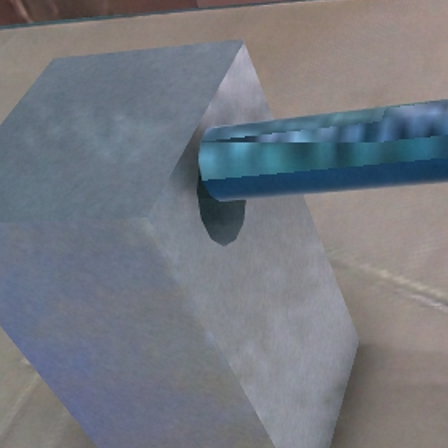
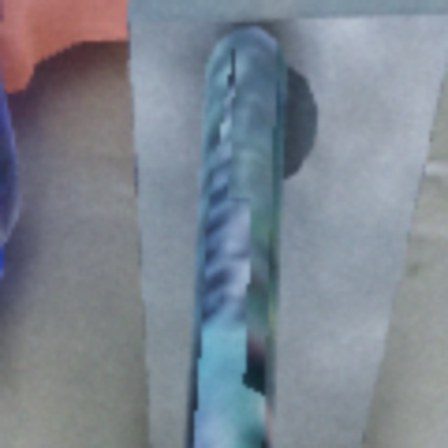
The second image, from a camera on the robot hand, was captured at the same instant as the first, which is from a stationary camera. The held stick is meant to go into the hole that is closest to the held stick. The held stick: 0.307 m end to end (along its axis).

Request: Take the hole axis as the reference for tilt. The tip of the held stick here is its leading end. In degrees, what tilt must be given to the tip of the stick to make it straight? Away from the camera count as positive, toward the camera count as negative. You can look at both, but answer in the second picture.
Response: -2°
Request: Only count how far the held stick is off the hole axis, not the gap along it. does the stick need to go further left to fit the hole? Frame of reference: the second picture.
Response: no
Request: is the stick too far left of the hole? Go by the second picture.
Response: yes
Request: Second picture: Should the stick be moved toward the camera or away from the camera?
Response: away from the camera
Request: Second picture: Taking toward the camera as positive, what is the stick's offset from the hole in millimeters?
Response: 7.6 mm
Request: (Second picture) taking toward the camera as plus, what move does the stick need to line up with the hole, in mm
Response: -7.6 mm
